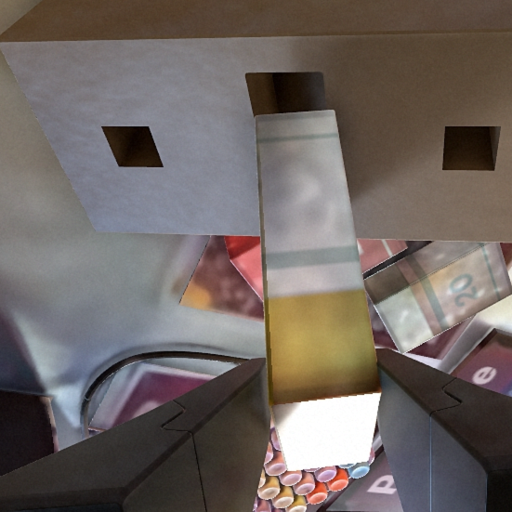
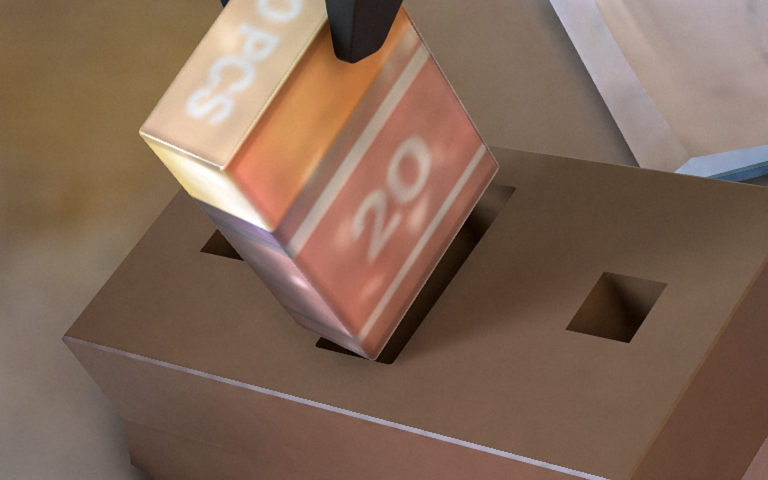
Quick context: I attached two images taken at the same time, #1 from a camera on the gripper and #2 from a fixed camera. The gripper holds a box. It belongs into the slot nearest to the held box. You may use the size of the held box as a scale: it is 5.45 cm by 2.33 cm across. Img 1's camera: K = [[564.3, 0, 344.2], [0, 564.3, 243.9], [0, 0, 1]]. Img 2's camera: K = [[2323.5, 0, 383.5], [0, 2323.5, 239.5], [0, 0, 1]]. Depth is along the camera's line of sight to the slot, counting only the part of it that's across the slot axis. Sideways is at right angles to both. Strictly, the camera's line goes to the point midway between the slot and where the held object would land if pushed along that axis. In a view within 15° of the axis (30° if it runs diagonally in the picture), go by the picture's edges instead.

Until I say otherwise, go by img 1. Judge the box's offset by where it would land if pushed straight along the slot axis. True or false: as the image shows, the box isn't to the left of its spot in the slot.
True
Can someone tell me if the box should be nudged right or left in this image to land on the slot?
It should be nudged left.
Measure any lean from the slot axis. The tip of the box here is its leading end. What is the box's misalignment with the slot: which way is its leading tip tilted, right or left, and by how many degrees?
Left, 16 degrees
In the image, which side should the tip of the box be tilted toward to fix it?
Right
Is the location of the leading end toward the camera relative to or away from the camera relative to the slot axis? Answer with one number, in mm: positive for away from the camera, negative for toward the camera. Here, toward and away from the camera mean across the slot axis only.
1.8
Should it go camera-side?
Yes.
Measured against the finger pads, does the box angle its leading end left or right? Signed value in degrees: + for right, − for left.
-3
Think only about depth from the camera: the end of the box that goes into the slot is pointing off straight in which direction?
Toward the camera
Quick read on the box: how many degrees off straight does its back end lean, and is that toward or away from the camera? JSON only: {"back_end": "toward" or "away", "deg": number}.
{"back_end": "away", "deg": 6}
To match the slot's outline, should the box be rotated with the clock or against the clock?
against
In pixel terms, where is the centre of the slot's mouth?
(295, 148)
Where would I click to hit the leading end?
(299, 175)
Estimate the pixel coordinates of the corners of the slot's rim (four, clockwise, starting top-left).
(244, 72), (322, 71), (337, 210), (273, 209)
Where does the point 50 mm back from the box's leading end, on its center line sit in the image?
(313, 310)
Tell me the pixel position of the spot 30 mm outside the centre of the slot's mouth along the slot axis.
(278, 206)
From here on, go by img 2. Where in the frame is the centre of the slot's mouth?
(416, 266)
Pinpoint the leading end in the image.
(398, 245)
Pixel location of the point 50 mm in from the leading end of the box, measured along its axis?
(318, 132)
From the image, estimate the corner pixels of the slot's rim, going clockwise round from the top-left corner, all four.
(439, 174), (517, 187), (391, 365), (313, 346)
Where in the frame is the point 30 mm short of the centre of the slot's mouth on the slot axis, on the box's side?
(361, 177)
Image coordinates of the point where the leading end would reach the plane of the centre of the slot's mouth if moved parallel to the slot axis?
(418, 277)
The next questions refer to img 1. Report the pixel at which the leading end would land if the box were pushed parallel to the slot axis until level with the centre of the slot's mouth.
(304, 155)
